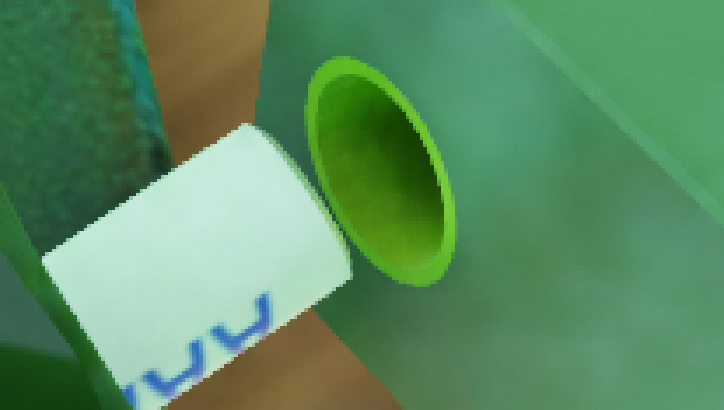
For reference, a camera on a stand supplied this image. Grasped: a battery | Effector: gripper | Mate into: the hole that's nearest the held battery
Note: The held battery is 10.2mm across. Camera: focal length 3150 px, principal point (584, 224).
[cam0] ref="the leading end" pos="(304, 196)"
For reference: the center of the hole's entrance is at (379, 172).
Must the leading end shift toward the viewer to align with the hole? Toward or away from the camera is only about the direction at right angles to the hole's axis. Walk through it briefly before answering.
Leading end at (304, 196), hole at (379, 172)
Gap along the axis ≈ 3.6 mm
Pushed straight in, it lands at (356, 173)
Its miss has a component of 20.8 px away from the viewer
Scale that way ≈ 8.87 px/mm
Offset = 20.8 / 8.87 = 2.3 mm
Answer: yes

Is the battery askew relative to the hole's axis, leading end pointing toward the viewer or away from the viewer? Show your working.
If it were straight, the battery would be seen about 62° from end-on
It's seen about 81° from end-on
Its tail end leans 81 - 62 = 19° away from the viewer, so its leading end points toward the viewer
Answer: toward

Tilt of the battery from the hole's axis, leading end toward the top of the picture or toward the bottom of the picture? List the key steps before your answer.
Leading end at (304, 196)
10 mm back along its center line: (152, 299)
If it were straight, that would be at (153, 266)
The difference has a component of 30.0 px toward the bottom of the picture
At about 18.69 px/mm, that's 30.0 / 18.69 = 1.6 mm
Its tail end leans asin(1.6 / 10) = 9° that way, so its leading end points toward the top of the picture
Answer: up
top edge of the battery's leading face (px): (252, 118)
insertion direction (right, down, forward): [0.76, -0.37, 0.54]
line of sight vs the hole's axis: 61°
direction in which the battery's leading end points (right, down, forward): [0.80, -0.55, 0.22]
